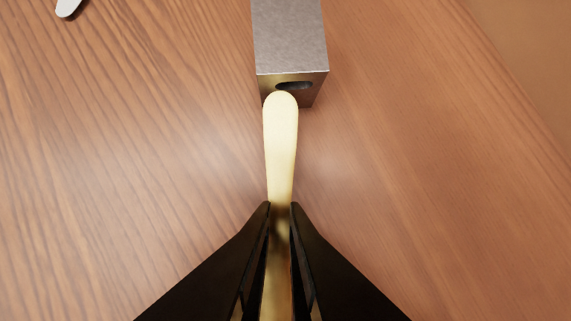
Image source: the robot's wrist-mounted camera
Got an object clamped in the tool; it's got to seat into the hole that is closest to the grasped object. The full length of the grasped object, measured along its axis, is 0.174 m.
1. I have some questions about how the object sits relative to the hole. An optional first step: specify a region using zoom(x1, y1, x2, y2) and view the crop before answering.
zoom(190, 20, 390, 220)
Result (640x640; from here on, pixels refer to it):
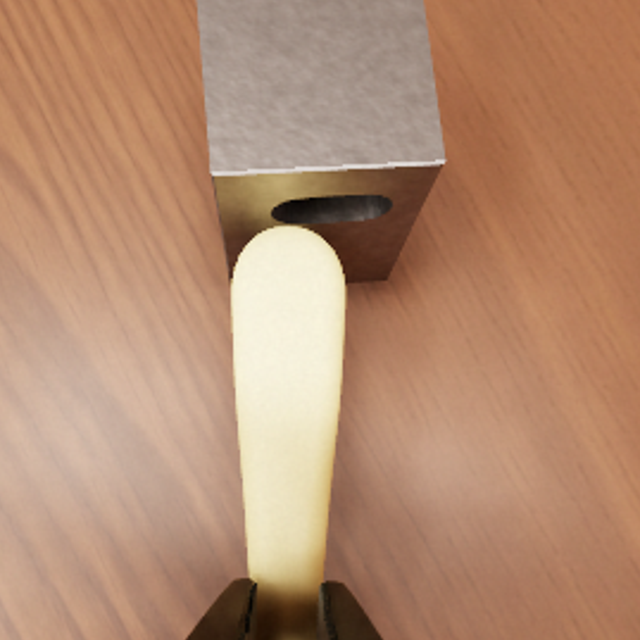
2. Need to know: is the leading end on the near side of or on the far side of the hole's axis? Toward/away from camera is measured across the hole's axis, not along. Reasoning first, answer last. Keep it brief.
Leading end at (288, 229), hole at (332, 209)
Gap along the axis ≈ 0.2 mm
Pushed straight in, it lands at (288, 228)
Its miss has a component of 12.8 px to the far side
Scale that way ≈ 2.71 px/mm
Offset = 12.8 / 2.71 = 4.7 mm
Answer: far side
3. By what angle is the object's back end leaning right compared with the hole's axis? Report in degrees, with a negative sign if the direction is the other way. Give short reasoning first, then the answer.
Leading end at (288, 229)
50 mm back along its center line: (288, 478)
If it were straight, that would be at (313, 477)
The difference has a component of 24.8 px left
At about 5.27 px/mm, that's 24.8 / 5.27 = 4.7 mm
Its back end leans asin(4.7 / 50) = 5° that way, so its leading end points right
Answer: -5
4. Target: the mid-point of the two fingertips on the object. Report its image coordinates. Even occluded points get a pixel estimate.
(286, 608)
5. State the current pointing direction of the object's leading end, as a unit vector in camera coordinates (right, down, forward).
[0.00, -0.99, 0.12]
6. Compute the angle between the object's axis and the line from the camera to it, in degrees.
61
